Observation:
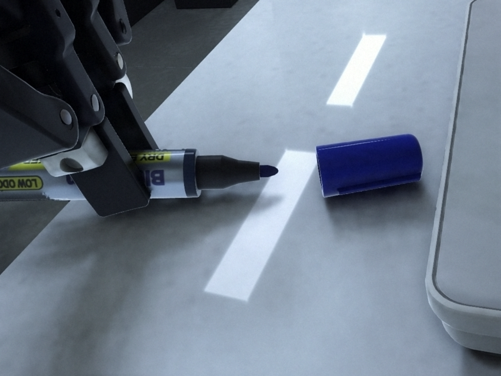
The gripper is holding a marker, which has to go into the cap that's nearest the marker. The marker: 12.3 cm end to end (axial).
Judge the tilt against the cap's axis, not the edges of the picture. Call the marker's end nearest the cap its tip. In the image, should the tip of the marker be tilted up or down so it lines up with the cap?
up
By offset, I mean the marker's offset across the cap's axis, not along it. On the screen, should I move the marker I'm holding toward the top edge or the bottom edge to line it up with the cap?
bottom
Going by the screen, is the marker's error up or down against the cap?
The error is up on the screen.
